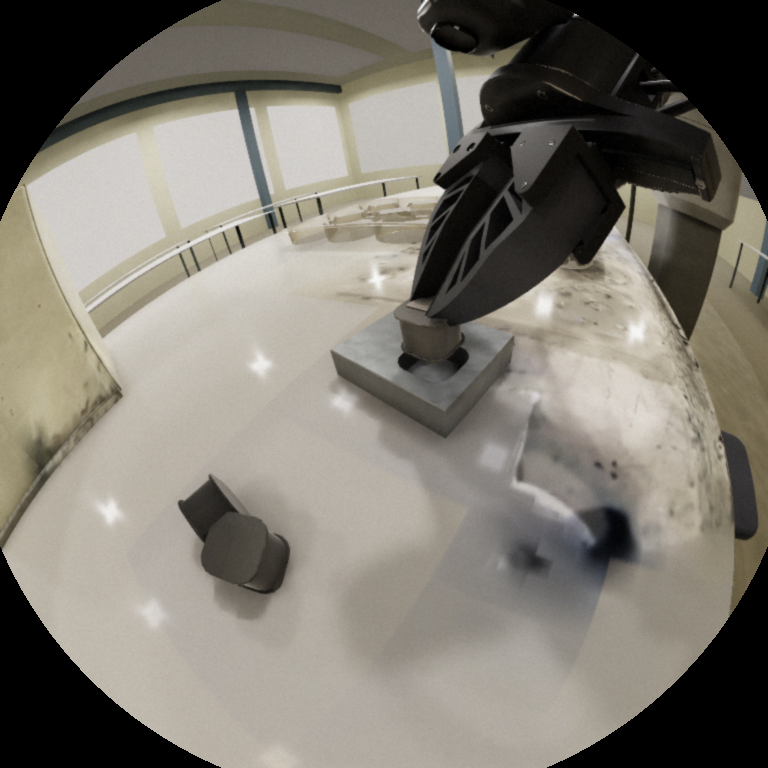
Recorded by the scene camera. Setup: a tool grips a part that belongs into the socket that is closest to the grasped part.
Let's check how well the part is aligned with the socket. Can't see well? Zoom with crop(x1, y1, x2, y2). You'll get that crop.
crop(340, 280, 470, 410)
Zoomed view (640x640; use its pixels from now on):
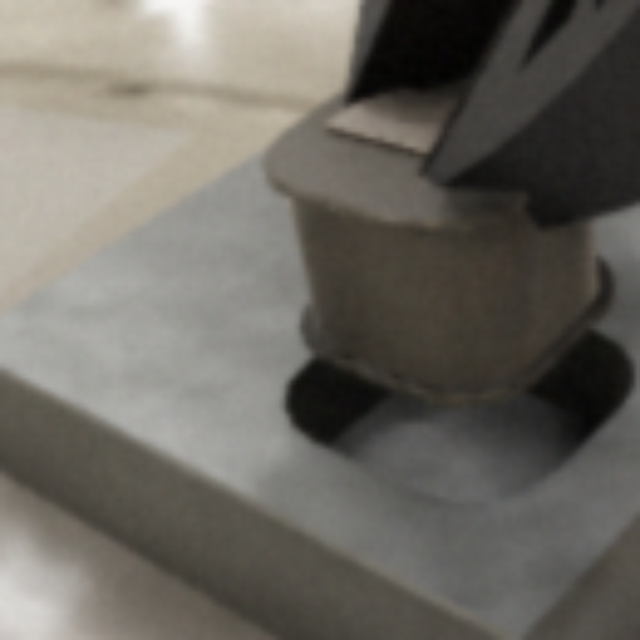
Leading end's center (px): (458, 308)
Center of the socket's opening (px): (460, 383)
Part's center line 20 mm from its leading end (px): (431, 130)
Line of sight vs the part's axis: 54 degrees
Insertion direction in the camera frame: [0.15, 0.74, 0.66]
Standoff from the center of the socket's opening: 10.4 mm
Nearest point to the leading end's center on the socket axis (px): (455, 299)
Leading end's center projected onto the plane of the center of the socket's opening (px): (463, 392)
